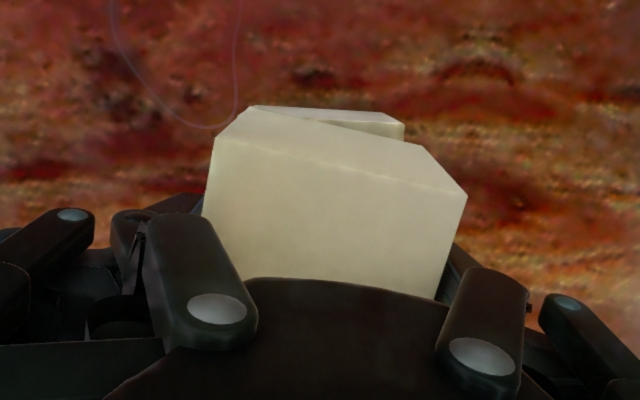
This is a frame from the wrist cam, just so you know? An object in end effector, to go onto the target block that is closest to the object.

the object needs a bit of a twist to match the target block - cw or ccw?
ccw
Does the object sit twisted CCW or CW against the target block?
It sits twisted 10° CW.
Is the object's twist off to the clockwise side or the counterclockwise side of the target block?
clockwise
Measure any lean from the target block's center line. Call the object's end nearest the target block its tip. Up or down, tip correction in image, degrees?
Down 4°
